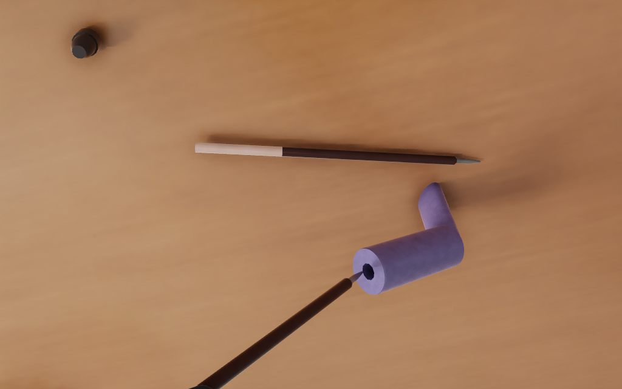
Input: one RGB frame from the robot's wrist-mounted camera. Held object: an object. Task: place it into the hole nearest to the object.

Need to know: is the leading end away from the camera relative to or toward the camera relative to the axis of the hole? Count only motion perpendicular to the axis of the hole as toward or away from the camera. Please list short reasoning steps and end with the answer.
Leading end at (362, 271), hole at (368, 271)
Gap along the axis ≈ 4.0 mm
Pushed straight in, it lands at (371, 268)
Its miss has a component of 3.6 px toward the camera
Scale that way ≈ 1.76 px/mm
Offset = 3.6 / 1.76 = 2.0 mm
Final answer: toward

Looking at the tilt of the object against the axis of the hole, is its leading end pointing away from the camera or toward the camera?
away

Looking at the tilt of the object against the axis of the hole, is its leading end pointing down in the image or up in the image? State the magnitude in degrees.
up, 10 degrees
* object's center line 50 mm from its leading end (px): (284, 330)
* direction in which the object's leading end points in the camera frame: [0.51, -0.22, 0.83]
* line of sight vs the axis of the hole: 51 degrees
